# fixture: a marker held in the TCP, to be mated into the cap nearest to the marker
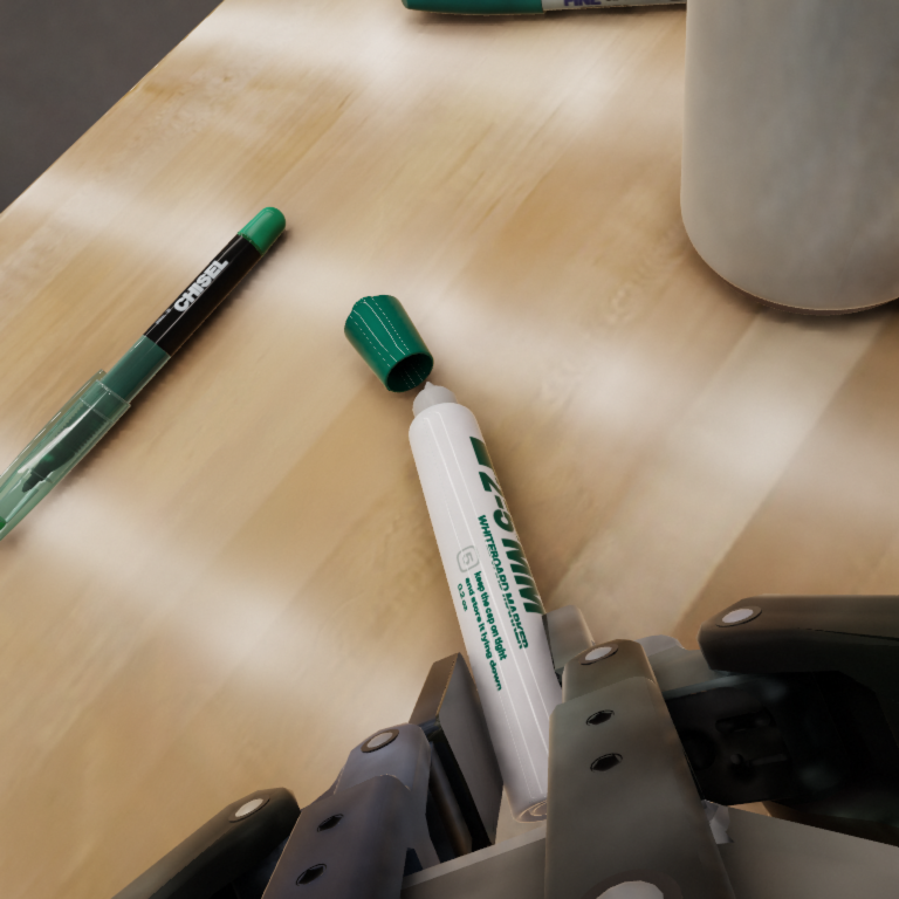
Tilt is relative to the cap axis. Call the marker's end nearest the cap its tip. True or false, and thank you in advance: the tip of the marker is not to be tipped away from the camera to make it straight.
True
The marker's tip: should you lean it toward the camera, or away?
toward
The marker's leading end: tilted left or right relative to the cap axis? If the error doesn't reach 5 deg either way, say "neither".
right
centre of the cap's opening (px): [409, 372]
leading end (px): [428, 383]
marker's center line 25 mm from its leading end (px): [450, 454]
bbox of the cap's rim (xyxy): [387, 353, 432, 391]
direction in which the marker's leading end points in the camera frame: [-0.24, -0.75, 0.62]
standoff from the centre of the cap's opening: 5.1 mm
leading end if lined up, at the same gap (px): [419, 386]
